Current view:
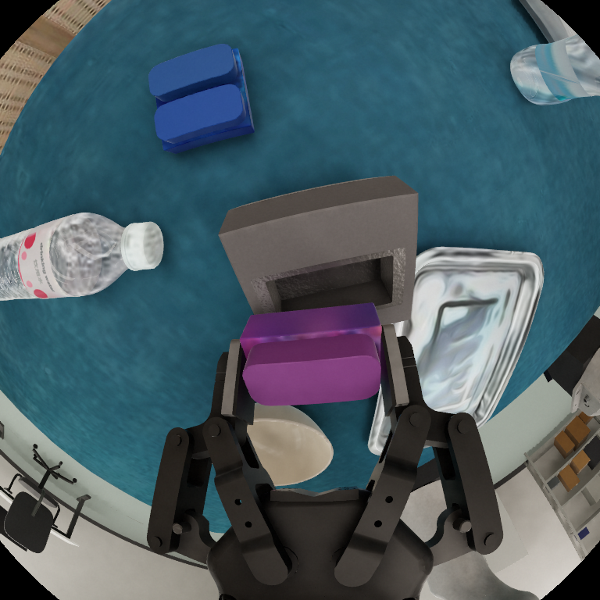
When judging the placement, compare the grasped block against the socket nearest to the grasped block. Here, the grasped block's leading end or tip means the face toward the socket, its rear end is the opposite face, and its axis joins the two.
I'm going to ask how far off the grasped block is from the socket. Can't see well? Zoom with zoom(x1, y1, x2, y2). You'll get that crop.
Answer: zoom(160, 180, 440, 460)
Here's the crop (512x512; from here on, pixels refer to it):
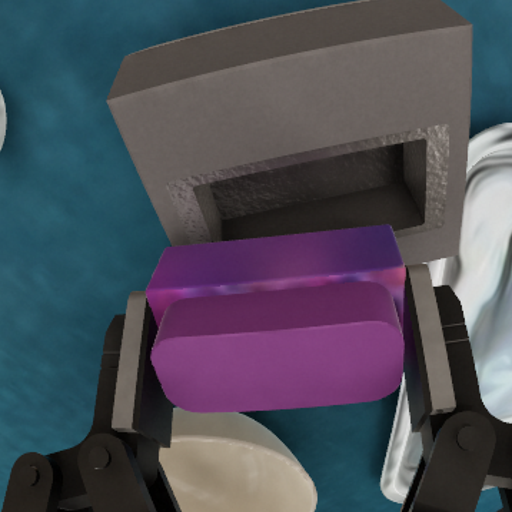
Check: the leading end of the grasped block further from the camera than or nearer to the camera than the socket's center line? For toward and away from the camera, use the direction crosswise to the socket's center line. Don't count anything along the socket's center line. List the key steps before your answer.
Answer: Leading end at (282, 281), socket at (318, 207)
Gap along the axis ≈ 13.4 mm
Pushed straight in, it lands at (277, 248)
Its miss has a component of 32.1 px further from the camera
Scale that way ≈ 2.49 px/mm
Offset = 32.1 / 2.49 = 12.9 mm
So: further
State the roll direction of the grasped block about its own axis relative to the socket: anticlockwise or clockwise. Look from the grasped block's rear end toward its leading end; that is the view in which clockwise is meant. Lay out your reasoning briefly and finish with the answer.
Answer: Across its leading end, its midline runs from (176, 290) to (391, 270)
Matched to the socket, that would run from (178, 296) to (390, 264)
So it's rolled about 4° clockwise
So: clockwise
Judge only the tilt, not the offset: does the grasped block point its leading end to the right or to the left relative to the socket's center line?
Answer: right
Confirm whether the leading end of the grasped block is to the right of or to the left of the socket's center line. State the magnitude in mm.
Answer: left, 13.9 mm
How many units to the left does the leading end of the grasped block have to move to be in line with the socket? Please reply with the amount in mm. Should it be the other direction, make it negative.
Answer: -13.9
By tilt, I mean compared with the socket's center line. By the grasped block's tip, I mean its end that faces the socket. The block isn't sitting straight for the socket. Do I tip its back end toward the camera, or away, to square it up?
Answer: Away
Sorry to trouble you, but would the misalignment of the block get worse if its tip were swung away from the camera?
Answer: Yes
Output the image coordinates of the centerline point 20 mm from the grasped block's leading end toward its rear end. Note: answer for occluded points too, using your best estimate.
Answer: (281, 327)
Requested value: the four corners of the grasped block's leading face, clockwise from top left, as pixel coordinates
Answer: (164, 245), (390, 222), (390, 312), (188, 330)
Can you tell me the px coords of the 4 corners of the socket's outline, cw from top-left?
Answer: (191, 186), (426, 137), (424, 225), (223, 267)
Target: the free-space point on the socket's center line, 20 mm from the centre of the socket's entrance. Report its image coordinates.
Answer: (331, 258)
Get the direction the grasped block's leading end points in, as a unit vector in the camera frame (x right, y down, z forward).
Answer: [0.05, -0.47, 0.88]
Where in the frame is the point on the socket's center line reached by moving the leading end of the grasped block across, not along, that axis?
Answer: (326, 240)
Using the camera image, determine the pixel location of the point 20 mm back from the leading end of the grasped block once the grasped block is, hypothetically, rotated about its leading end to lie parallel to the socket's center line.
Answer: (290, 340)
